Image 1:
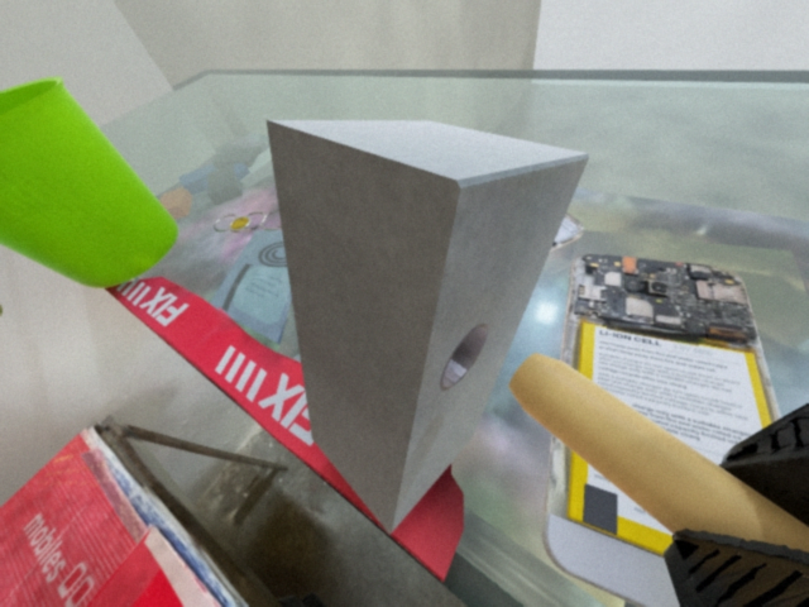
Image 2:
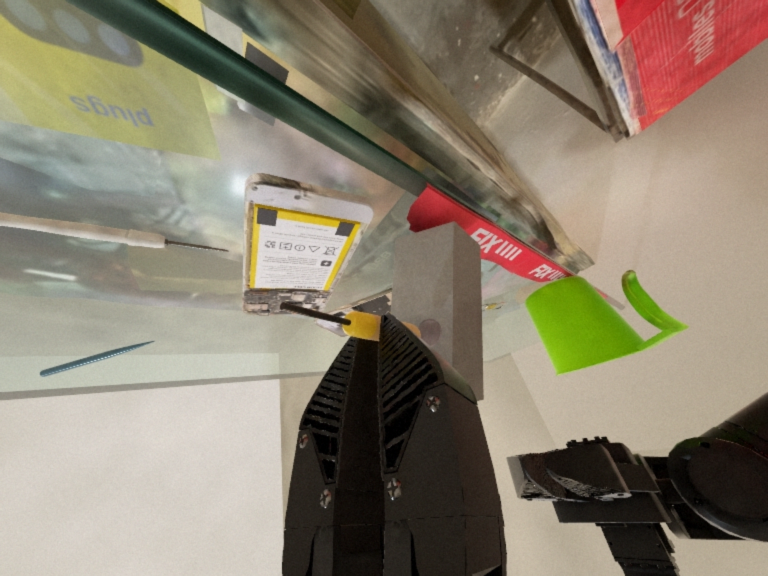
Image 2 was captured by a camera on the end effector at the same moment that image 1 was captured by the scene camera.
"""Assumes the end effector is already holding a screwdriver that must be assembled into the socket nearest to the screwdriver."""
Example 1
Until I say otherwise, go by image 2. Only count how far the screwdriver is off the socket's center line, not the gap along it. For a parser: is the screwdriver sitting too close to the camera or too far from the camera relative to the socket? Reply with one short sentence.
It is too far from the camera.

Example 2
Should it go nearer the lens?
Yes

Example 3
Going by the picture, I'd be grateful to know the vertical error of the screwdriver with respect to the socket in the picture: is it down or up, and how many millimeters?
Down, 3.3 mm

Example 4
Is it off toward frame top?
No

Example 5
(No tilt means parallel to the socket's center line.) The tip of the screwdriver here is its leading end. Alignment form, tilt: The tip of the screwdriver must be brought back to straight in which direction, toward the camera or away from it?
The tip must be brought back 8° toward the camera.

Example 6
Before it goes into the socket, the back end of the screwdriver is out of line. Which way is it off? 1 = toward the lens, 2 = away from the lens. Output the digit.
1

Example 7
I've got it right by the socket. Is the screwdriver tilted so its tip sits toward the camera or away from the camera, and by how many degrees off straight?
Tip away from the camera, 8°
